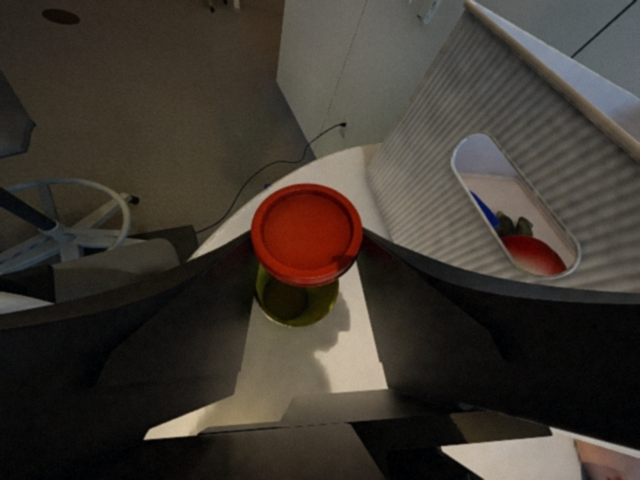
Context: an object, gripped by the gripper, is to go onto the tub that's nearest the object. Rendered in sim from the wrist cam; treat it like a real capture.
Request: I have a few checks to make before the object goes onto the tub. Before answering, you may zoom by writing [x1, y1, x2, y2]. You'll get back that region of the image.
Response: [150, 150, 360, 360]
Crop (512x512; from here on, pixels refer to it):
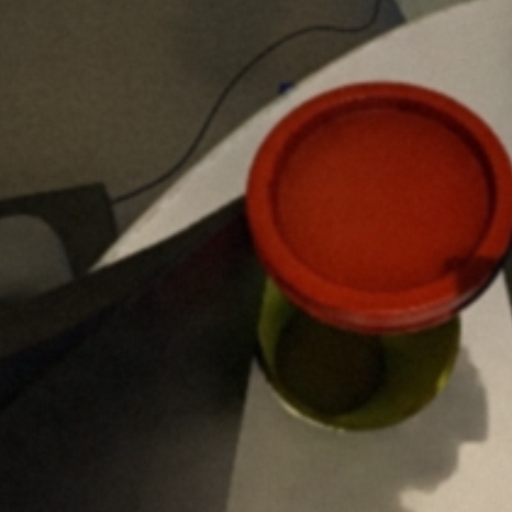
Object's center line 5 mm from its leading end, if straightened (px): (391, 193)
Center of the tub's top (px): (361, 314)

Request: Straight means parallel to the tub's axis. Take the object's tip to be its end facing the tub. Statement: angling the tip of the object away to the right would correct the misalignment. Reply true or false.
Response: false

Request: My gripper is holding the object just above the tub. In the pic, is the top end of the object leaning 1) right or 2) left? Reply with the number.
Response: 2

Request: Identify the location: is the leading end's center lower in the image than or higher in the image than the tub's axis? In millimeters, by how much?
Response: 18.2 mm higher
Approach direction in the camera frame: [-0.30, 0.45, 0.84]
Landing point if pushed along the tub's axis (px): (362, 246)
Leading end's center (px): (385, 204)
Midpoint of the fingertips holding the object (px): (379, 197)
